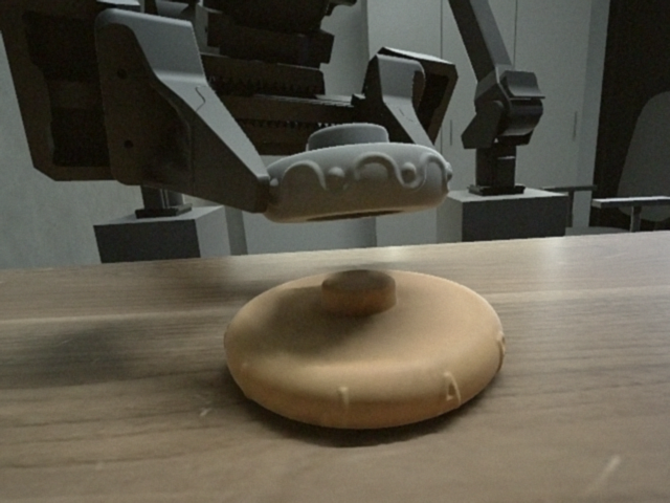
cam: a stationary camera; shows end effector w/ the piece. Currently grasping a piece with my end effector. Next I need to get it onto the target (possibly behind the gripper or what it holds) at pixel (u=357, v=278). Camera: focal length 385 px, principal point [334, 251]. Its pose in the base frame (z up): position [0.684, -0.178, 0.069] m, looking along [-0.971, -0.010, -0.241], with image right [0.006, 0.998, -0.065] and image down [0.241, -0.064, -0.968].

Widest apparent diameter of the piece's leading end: 177 px
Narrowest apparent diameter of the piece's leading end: 9 px
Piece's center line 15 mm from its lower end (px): [350, 169]
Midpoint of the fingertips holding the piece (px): [369, 196]
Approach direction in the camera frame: [0.06, 0.97, 0.24]
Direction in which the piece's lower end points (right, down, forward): [0.09, 1.00, 0.04]
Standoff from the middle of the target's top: 22.8 mm
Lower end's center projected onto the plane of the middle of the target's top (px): [358, 282]
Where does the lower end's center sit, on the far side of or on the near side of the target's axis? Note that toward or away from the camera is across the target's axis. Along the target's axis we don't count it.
Near side
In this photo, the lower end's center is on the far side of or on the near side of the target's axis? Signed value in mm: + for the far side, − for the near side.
-4.1
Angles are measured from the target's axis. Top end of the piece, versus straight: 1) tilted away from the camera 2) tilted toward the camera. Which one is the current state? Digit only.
1
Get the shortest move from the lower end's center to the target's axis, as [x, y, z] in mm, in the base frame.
[-4.1, 0.2, 0.0]
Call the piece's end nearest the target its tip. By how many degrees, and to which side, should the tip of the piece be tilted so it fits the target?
2.1° to the left
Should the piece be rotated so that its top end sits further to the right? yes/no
yes
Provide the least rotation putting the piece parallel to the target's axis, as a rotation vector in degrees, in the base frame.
[-2, 12, 0]
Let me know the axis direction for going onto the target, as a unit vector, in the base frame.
[0.00, 0.00, -1.00]
